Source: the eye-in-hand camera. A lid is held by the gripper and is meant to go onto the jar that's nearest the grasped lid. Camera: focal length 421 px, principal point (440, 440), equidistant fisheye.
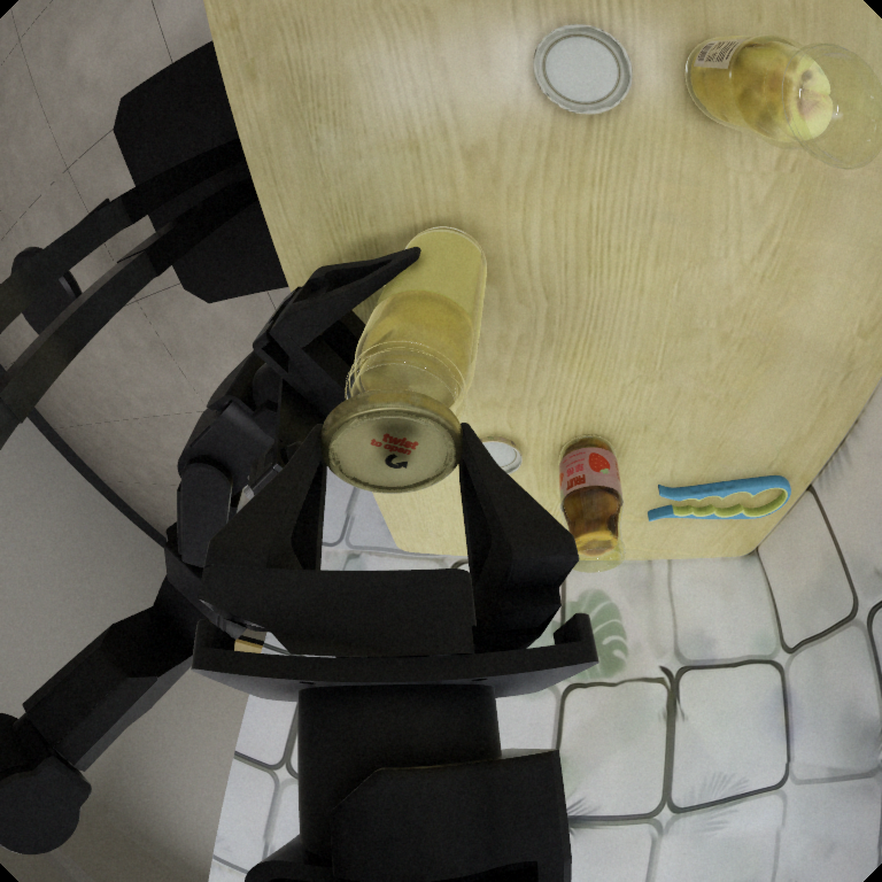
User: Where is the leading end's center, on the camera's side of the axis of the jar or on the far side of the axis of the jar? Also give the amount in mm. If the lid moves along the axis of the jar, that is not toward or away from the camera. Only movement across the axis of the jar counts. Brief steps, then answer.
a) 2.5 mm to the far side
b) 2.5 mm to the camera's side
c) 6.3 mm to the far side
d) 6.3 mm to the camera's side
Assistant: Leading end at (392, 439), jar at (402, 407)
Gap along the axis ≈ 16.3 mm
Pushed straight on, it lands at (400, 411)
Its miss has a component of 4.1 px away from the camera
Scale that way ≈ 1.63 px/mm
Offset = 4.1 / 1.63 = 2.5 mm
So: a
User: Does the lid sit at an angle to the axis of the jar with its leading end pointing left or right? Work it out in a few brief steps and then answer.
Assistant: Leading end at (392, 439)
10 mm back along its center line: (391, 459)
If it were straight, that would be at (386, 459)
The difference has a component of 5.2 px right
At about 2.61 px/mm, that's 5.2 / 2.61 = 2.0 mm
Its back end leans asin(2.0 / 10) = 12° that way, so its leading end points left
So: Left
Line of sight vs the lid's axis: 49 deg
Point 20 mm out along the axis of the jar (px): (391, 443)
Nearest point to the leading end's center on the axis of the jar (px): (393, 436)
